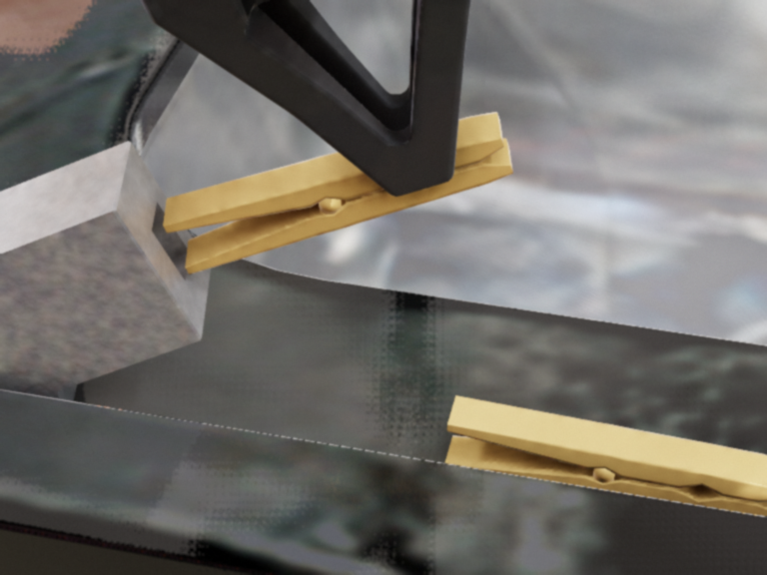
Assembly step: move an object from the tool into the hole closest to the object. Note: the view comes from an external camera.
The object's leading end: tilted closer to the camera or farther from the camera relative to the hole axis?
Closer
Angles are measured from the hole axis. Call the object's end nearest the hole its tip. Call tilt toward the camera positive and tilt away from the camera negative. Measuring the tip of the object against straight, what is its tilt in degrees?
+4°
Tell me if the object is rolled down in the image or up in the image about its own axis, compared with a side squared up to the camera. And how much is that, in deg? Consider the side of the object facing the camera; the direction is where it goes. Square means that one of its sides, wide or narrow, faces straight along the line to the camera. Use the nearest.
Down, 34°
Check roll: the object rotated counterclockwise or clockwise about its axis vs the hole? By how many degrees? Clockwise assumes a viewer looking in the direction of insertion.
Counterclockwise, 1°
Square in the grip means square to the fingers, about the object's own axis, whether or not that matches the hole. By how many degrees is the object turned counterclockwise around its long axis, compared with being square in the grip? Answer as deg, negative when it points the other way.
2
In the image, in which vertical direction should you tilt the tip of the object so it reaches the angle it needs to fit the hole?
Down
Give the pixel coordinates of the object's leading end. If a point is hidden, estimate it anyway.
[177, 236]
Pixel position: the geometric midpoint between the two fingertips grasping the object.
[422, 171]
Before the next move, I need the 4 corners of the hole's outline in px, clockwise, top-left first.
[156, 201], [189, 252], [185, 281], [151, 230]
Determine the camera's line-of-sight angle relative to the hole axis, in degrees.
69°
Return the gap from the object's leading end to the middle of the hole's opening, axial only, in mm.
2 mm
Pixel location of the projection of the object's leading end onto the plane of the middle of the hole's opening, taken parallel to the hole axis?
[170, 239]
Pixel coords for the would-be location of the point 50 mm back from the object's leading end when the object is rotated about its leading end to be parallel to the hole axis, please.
[376, 162]
